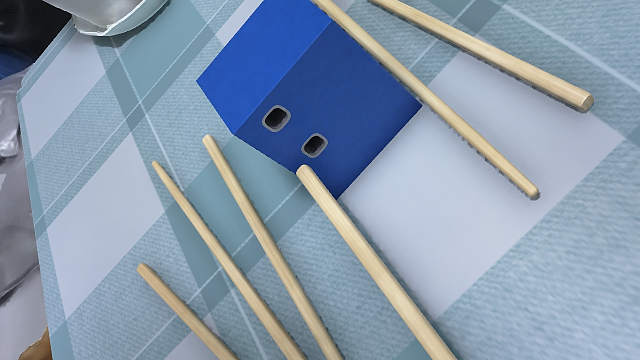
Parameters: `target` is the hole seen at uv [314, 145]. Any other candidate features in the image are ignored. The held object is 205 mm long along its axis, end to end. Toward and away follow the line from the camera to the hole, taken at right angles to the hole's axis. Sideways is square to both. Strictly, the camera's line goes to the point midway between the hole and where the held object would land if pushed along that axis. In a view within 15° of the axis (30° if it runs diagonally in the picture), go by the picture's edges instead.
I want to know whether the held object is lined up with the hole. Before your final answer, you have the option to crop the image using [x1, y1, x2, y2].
[230, 100, 350, 220]
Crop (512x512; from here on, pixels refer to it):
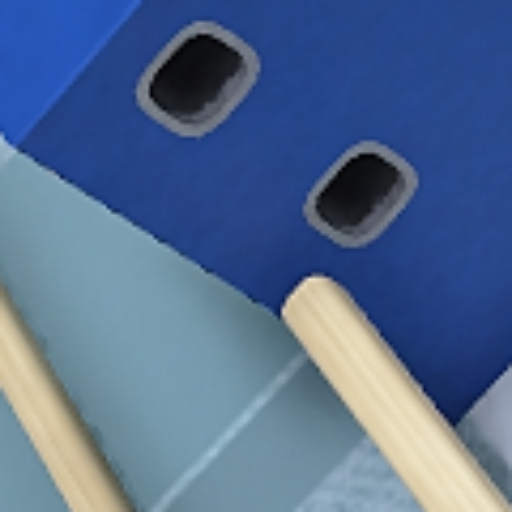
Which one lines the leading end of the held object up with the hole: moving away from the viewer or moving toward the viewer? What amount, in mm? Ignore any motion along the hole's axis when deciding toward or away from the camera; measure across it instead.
toward, 3.3 mm
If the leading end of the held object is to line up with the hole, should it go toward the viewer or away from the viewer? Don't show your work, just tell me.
toward
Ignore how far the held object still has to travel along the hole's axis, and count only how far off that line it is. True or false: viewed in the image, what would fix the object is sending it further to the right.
True
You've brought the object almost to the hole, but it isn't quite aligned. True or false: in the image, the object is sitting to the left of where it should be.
True
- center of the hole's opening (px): (361, 195)
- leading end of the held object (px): (311, 300)
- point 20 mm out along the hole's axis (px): (472, 328)
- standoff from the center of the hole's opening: 2.7 mm
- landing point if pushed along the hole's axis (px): (297, 283)
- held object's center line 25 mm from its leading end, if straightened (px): (449, 478)
